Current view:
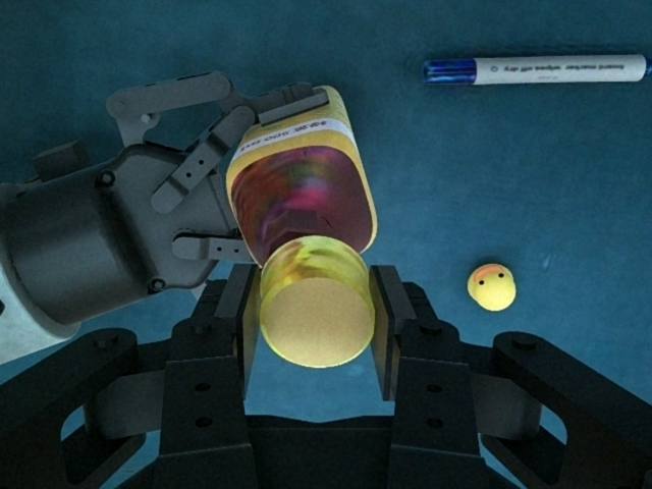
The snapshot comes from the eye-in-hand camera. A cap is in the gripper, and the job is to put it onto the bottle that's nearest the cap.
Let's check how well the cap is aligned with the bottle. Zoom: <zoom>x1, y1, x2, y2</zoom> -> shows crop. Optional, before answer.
<zoom>170, 130, 430, 390</zoom>
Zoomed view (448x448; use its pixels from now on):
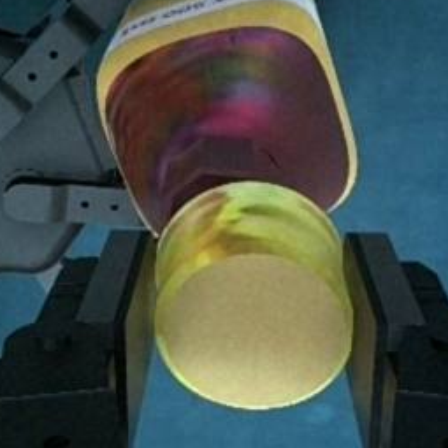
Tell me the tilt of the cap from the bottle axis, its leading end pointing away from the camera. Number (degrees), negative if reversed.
+1
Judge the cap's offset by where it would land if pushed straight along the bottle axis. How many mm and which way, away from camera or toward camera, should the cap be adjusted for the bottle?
6.6 mm away from the camera.
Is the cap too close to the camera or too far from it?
Too close
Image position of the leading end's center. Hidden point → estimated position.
[250, 265]
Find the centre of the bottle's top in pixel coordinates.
[221, 226]
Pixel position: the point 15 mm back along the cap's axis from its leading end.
[251, 308]
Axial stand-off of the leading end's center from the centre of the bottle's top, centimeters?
2.91 cm
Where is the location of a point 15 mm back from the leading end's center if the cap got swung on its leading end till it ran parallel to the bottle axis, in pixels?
[250, 309]
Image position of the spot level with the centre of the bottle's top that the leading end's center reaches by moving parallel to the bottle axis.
[250, 198]
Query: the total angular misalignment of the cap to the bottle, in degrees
1
